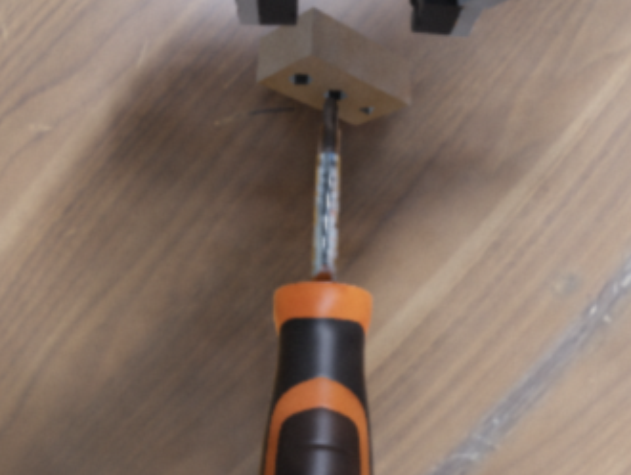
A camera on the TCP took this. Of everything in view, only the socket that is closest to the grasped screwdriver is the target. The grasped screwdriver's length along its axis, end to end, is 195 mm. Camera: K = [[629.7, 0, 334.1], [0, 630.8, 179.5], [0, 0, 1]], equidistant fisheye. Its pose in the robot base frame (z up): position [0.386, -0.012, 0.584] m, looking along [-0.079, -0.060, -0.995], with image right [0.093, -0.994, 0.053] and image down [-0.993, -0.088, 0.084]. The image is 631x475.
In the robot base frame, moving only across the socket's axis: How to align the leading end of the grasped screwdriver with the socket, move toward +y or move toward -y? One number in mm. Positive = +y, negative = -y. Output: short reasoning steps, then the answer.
Move to the right ≈ 1.6 mm, along [0.06, -1.00, 0.05]
Move away from the viewer ≈ 1.7 mm, along [-0.40, -0.07, -0.91]
y: 1.6 × -1.0 + 1.7 × -0.07 = -1.7 mm
Answer: -1.7

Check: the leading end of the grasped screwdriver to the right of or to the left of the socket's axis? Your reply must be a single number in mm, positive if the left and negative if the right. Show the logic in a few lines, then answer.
Leading end at (331, 97), socket at (335, 95)
Gap along the axis ≈ 1.8 mm
Pushed straight in, it lands at (331, 93)
Its miss has a component of 4.2 px to the left
Scale that way ≈ 2.68 px/mm
Offset = 4.2 / 2.68 = 1.6 mm
Answer: 1.6

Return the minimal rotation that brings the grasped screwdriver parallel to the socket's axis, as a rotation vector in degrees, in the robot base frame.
[0, -4, 0]

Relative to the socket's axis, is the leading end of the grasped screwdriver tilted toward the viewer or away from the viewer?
Away

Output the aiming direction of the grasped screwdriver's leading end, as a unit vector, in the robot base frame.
[0.88, 0.03, -0.47]

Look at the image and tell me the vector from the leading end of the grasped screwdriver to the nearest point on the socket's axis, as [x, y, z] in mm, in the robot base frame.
[-0.6, -1.7, -1.4]

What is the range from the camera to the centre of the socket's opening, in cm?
23.7 cm

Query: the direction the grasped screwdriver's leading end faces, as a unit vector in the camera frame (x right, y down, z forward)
[0.03, -0.92, 0.39]
